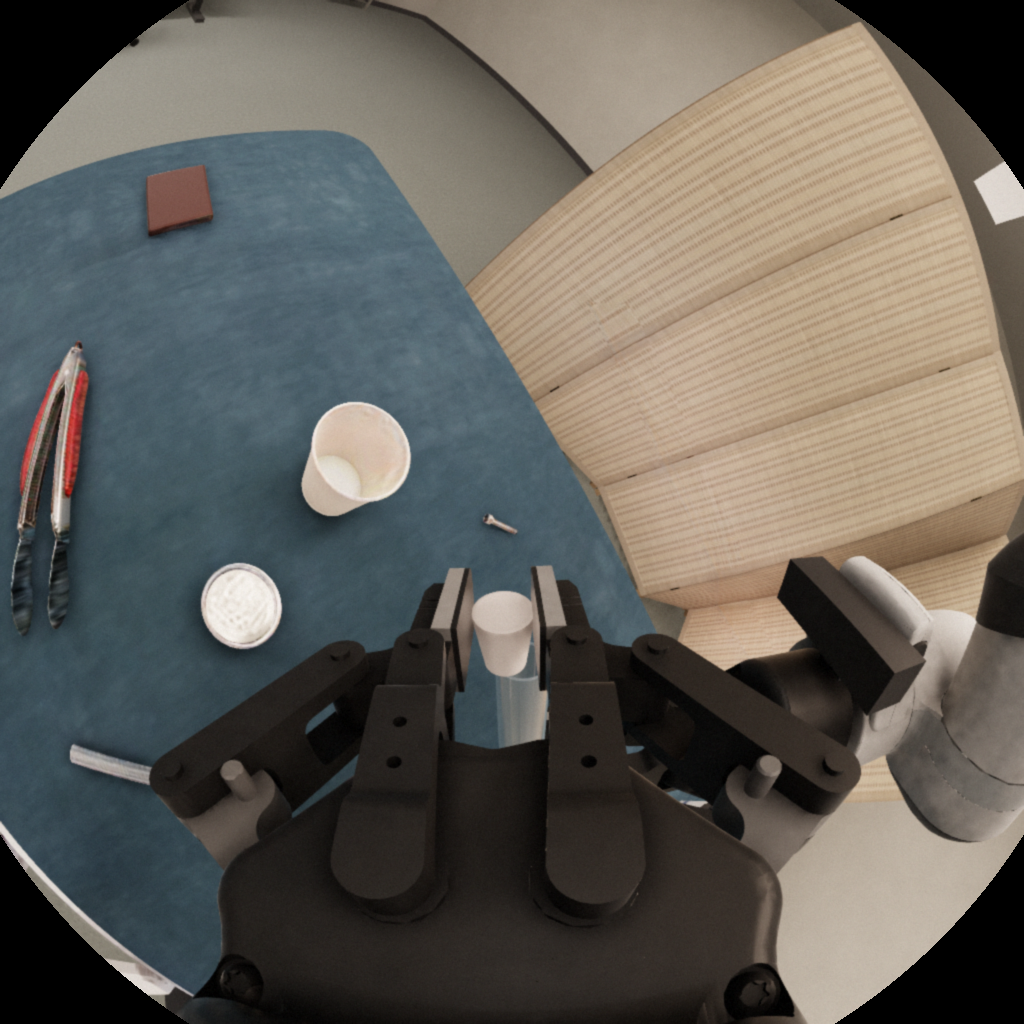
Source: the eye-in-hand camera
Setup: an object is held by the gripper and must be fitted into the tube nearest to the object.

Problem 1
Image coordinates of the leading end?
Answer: (505, 661)
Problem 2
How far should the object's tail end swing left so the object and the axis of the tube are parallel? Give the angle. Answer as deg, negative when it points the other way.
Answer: -1
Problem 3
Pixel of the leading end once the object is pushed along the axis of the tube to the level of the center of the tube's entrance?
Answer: (505, 663)
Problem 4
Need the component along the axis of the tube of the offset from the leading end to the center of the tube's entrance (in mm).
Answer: 0.7 mm
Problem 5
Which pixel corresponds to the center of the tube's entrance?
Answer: (523, 659)
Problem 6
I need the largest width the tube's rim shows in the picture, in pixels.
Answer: 50 px
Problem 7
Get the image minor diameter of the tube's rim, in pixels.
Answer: 35 px
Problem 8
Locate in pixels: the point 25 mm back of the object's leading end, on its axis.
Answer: (503, 613)
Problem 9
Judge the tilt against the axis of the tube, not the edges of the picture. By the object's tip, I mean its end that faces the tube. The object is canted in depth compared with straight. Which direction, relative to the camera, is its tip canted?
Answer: Away from the camera
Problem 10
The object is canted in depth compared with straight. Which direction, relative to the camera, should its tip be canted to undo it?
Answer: Toward the camera
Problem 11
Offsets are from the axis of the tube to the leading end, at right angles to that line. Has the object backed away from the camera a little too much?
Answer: No
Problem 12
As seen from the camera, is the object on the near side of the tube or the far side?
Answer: near
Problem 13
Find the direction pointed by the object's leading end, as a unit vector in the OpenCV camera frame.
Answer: [0.02, 0.87, 0.50]
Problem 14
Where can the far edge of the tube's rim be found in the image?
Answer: (522, 642)
